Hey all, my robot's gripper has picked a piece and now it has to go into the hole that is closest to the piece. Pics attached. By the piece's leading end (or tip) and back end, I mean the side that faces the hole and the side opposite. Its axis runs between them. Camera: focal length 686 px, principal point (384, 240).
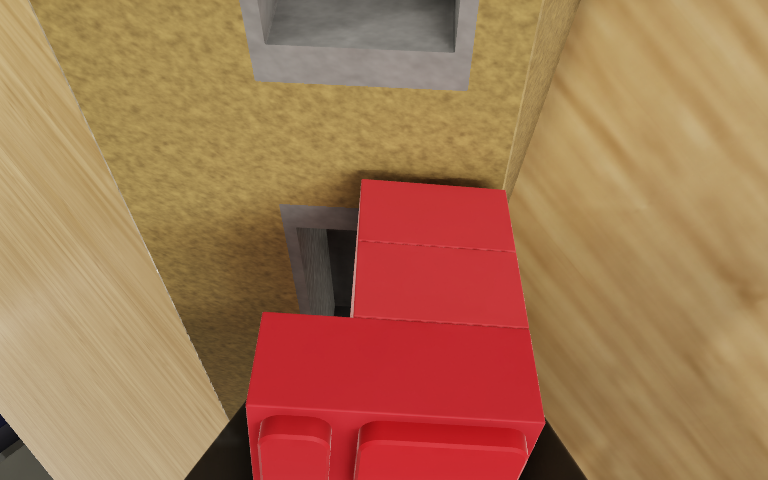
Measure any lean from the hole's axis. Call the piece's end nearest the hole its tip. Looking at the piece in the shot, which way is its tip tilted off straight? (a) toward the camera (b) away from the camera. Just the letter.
b
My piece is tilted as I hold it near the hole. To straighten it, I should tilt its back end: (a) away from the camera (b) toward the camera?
a
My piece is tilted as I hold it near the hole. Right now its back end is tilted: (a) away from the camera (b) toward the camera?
b
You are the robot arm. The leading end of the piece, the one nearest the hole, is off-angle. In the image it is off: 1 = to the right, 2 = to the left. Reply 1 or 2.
2
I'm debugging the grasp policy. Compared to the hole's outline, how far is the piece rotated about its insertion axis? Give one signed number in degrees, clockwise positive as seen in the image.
4.6°
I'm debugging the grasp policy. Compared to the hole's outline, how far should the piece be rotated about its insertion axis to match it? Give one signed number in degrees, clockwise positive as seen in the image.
-4.6°
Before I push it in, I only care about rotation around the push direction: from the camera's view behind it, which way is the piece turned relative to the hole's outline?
Clockwise
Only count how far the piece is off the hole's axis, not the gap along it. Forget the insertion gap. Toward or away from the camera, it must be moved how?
Away from the camera
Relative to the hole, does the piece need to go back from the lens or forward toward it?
Back from the lens, 15 mm.
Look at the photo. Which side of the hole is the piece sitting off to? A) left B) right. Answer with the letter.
B
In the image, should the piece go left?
Yes
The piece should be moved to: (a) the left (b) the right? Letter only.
a
